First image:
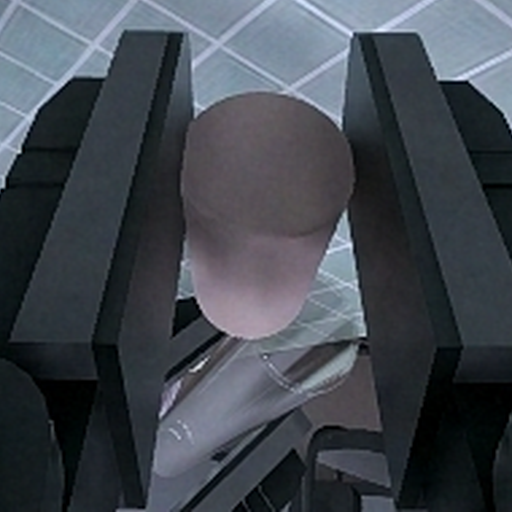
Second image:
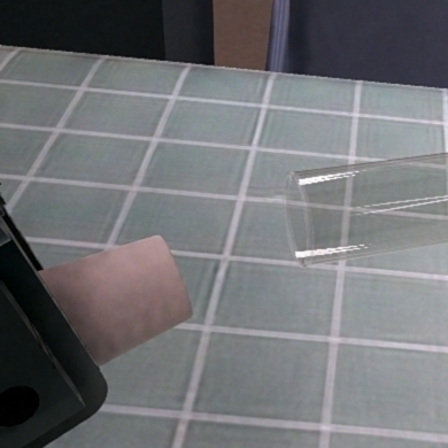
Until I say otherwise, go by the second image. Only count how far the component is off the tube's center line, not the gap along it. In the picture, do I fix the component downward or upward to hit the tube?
Fix it upward in the picture.

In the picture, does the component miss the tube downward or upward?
It misses downward in the picture.

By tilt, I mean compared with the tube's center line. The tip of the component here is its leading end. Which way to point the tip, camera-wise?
Toward the camera.

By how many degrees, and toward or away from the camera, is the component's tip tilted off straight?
2 degrees, away from the camera.

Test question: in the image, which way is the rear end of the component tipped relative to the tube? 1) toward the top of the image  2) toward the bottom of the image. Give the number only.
2

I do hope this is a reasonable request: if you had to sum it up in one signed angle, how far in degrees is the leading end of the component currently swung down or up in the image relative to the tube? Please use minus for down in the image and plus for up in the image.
+14°

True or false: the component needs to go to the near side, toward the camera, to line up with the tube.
False
